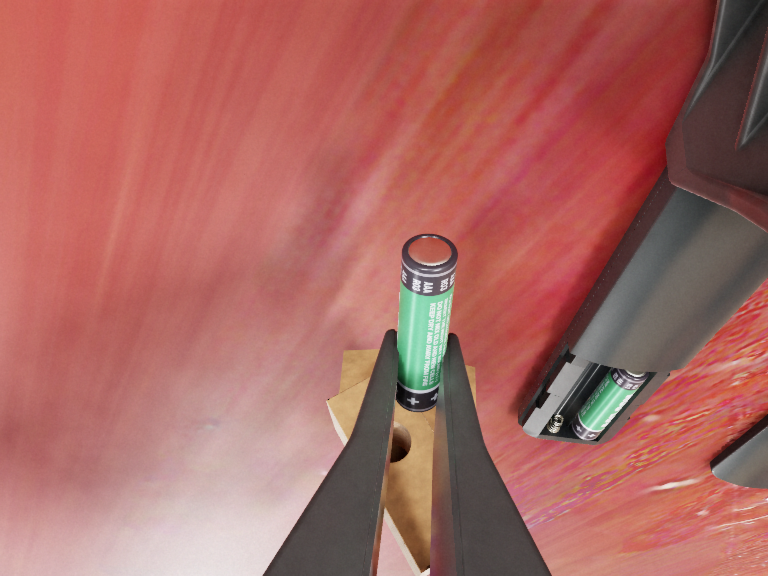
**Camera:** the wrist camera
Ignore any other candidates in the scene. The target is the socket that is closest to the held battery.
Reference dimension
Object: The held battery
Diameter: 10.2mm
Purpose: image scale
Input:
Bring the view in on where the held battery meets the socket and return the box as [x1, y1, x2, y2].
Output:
[350, 280, 570, 500]
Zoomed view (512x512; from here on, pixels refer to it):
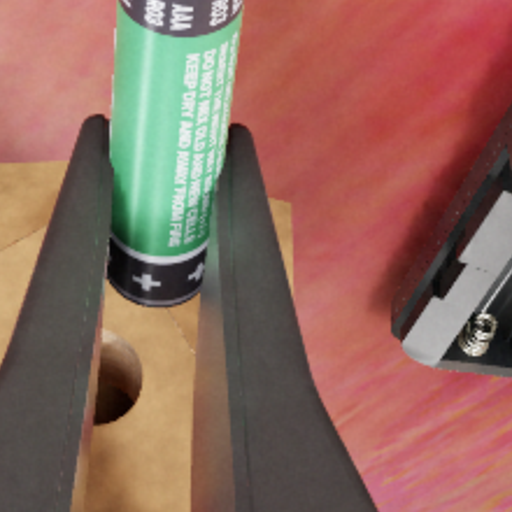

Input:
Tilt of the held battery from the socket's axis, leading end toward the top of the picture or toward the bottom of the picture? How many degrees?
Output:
Down, 20°

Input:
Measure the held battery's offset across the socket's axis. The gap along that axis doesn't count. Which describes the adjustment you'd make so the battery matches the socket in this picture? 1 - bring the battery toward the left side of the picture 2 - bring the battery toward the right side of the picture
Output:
1

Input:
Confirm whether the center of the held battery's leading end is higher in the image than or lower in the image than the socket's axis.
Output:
Higher

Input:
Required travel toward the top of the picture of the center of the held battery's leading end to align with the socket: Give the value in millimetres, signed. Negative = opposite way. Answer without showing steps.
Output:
-2.5

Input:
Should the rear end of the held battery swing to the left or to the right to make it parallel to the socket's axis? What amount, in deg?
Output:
Left, 2°

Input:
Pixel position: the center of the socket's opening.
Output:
(94, 376)

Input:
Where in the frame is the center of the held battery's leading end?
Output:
(155, 274)

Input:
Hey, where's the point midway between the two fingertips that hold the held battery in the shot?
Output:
(168, 160)

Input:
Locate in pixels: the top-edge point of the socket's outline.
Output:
(94, 328)

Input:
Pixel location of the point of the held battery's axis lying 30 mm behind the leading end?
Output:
(175, 58)

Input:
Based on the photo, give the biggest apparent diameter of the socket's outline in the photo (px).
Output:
97 px

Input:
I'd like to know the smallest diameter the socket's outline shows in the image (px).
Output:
96 px

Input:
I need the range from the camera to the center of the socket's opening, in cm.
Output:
19.1 cm

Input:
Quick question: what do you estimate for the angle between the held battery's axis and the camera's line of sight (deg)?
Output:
37°

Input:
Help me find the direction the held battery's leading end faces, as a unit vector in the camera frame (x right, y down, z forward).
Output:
[-0.02, 0.71, 0.70]

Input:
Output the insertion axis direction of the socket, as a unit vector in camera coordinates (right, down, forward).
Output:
[0.02, 0.43, 0.90]

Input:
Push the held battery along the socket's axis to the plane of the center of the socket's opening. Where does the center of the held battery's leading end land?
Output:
(149, 354)
